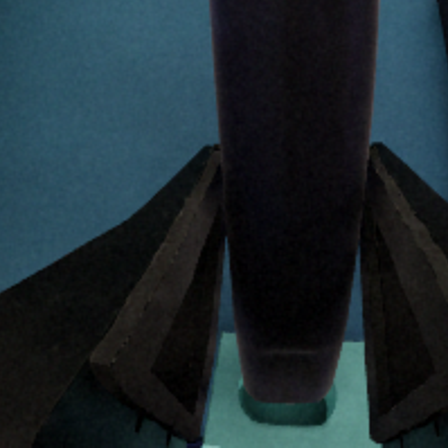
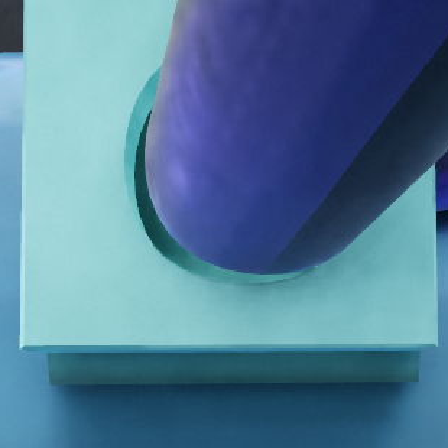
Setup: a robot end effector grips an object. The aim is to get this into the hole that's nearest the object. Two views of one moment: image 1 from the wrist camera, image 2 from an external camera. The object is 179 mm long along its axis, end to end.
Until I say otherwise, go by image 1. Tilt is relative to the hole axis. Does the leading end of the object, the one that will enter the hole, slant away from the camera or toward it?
away
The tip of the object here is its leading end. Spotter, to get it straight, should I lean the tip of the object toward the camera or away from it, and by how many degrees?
Toward the camera, 9°
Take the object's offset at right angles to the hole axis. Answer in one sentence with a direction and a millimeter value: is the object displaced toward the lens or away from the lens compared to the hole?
It is displaced 1.8 mm away from the lens.
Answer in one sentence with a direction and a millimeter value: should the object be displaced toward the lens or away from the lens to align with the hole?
It should be displaced 1.8 mm toward the lens.
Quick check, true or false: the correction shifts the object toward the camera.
True
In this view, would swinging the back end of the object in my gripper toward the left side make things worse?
Yes
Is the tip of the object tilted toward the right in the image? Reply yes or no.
yes
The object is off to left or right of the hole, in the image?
Left
